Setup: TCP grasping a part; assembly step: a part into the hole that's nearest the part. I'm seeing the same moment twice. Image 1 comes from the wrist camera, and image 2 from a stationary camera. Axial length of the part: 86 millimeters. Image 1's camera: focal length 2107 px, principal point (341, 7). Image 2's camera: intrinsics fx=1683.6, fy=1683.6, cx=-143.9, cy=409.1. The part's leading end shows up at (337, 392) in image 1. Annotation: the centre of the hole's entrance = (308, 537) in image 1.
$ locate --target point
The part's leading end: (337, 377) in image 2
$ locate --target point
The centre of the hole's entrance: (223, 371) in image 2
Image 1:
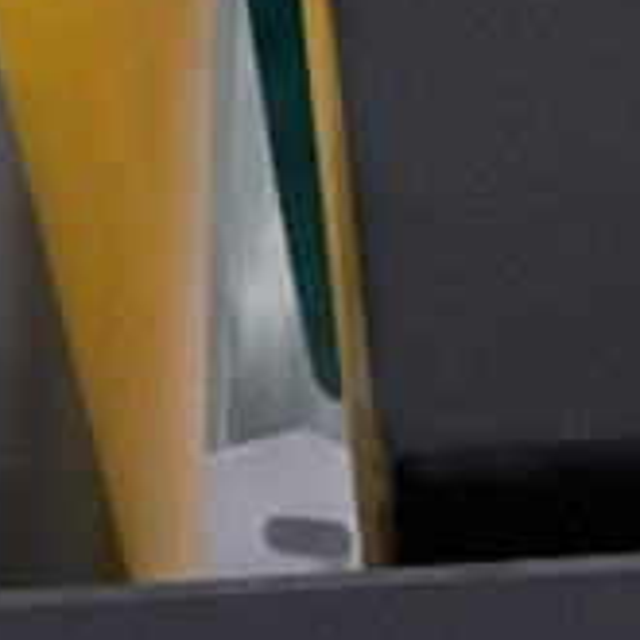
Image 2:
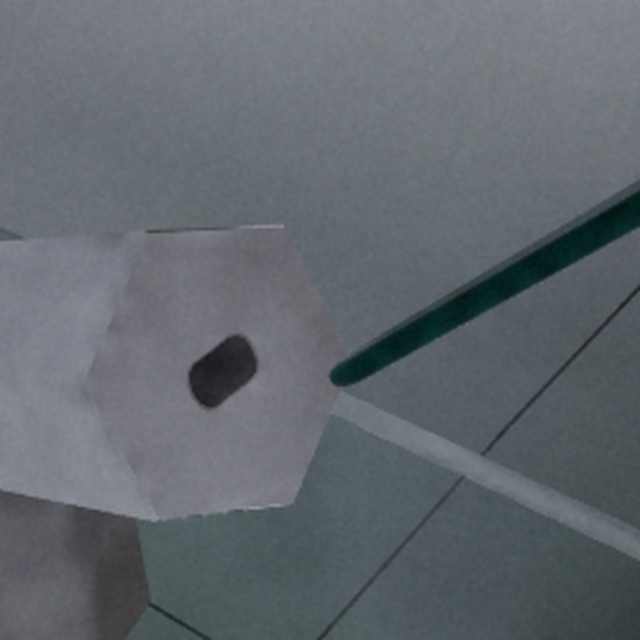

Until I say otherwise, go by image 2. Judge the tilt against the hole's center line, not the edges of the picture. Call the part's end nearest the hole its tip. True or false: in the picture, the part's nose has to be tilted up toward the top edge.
True
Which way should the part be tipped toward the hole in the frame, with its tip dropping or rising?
rising
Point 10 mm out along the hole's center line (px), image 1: (329, 440)
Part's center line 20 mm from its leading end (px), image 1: (317, 234)
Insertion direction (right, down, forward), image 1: [-0.17, 0.88, 0.45]
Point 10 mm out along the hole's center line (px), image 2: (298, 375)
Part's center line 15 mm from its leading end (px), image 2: (473, 298)
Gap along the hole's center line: 14.6 mm
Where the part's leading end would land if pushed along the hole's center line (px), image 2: (224, 370)
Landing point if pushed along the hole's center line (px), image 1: (306, 537)
